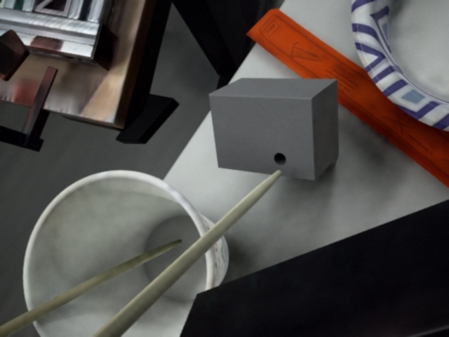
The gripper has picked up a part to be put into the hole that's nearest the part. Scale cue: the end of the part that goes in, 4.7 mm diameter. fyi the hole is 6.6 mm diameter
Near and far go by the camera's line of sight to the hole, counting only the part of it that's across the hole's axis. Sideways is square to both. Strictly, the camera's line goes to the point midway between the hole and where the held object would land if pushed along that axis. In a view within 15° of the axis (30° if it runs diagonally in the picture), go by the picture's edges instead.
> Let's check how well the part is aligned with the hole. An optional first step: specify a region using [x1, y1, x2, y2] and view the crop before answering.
[230, 120, 330, 220]
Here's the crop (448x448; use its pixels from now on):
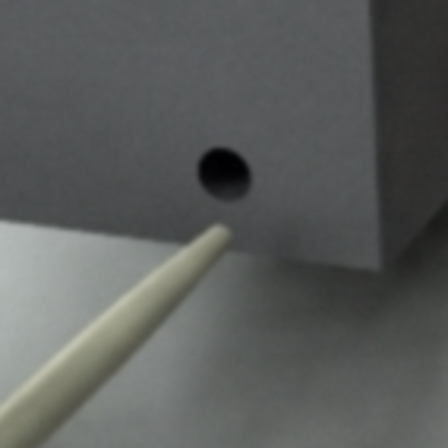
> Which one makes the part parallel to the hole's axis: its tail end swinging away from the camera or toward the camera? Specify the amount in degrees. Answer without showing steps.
away, 7.4°
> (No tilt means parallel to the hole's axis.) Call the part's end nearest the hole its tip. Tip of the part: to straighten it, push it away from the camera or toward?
Toward
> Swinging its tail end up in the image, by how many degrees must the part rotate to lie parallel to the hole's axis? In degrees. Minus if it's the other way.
-0.2
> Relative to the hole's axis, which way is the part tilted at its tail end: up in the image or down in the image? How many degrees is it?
up, 0.2°
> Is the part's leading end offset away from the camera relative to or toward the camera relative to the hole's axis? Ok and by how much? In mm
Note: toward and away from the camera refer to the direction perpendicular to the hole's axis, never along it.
0 mm
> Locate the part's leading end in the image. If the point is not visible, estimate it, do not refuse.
(221, 236)
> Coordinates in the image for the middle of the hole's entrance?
(224, 174)
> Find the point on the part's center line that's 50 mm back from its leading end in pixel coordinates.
(30, 417)
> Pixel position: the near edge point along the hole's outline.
(242, 158)
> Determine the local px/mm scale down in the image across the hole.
8.9
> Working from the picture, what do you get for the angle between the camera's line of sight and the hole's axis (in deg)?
34.0°
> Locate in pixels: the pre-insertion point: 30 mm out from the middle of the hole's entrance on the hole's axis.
(100, 285)
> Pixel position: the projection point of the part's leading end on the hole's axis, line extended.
(191, 204)
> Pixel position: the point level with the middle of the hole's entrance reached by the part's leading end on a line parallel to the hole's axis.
(253, 206)
